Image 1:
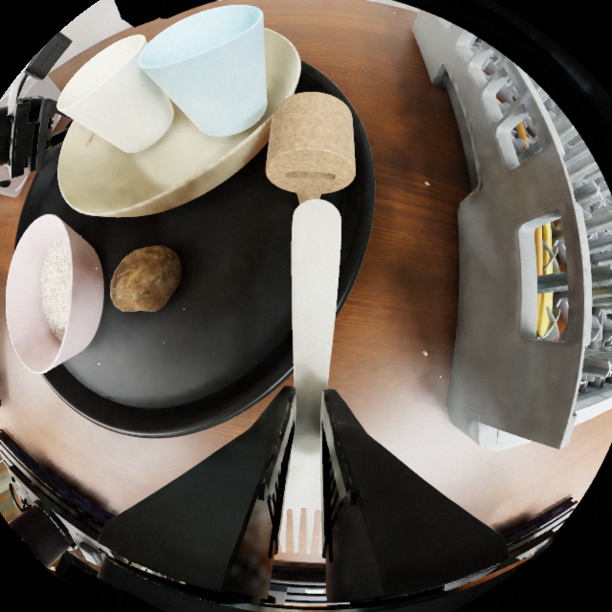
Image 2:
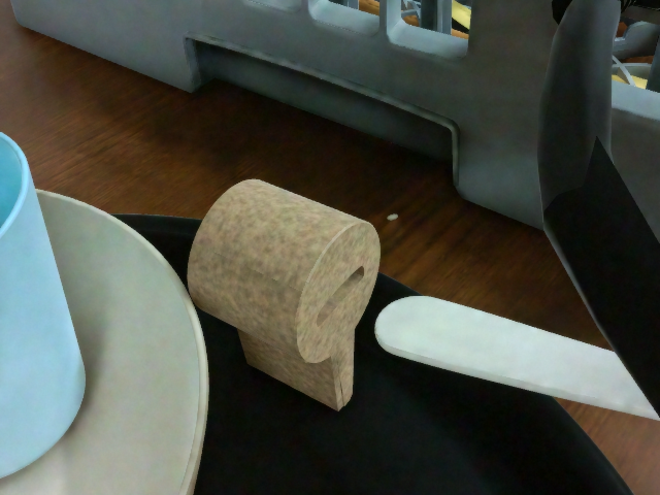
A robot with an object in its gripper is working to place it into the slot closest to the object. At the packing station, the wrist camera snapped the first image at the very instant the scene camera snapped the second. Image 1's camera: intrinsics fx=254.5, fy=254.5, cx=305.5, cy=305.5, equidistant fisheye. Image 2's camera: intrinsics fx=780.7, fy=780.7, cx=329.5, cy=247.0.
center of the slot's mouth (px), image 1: (310, 175)
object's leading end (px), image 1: (317, 199)
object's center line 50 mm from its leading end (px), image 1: (314, 302)
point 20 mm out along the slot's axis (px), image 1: (309, 212)
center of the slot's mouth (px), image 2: (341, 293)
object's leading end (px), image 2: (381, 313)
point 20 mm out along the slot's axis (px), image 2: (404, 321)
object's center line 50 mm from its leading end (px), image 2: (554, 368)
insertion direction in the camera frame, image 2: [-0.83, -0.34, 0.45]
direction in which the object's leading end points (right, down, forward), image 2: [-0.80, -0.21, 0.56]
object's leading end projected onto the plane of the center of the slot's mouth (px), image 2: (349, 299)
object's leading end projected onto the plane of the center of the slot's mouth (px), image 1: (318, 181)

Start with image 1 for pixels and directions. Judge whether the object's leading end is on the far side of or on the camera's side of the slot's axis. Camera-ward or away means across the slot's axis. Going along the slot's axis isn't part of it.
far side

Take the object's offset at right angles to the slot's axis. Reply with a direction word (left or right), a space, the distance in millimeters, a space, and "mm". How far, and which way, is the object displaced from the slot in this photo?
right 4 mm

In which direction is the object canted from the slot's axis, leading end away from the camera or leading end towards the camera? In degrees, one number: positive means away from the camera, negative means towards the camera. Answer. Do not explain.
10

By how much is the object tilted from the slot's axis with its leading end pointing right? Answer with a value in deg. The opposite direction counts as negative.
1
